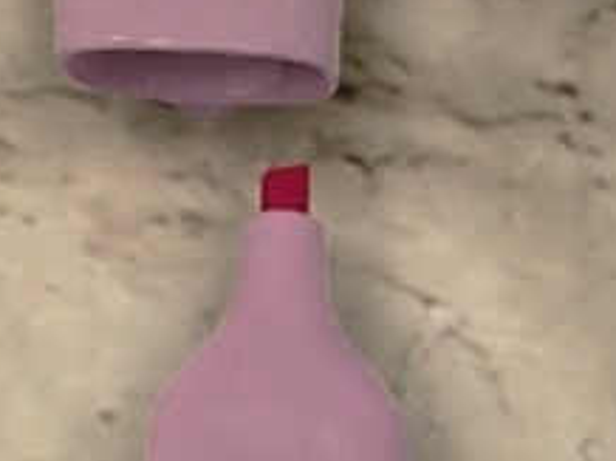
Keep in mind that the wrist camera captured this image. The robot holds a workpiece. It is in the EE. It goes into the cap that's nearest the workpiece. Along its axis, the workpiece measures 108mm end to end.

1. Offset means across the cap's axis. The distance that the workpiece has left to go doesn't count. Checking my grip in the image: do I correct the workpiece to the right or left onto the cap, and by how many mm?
Left, 7.4 mm
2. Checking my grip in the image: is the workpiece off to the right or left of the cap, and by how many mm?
Right, 7.4 mm
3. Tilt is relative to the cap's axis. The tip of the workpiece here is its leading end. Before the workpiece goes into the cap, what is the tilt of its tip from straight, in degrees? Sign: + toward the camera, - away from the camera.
-12°
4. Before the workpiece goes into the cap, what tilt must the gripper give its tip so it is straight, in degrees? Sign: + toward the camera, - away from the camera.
+12°
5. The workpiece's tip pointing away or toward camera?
away
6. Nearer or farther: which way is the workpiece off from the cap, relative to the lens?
Nearer
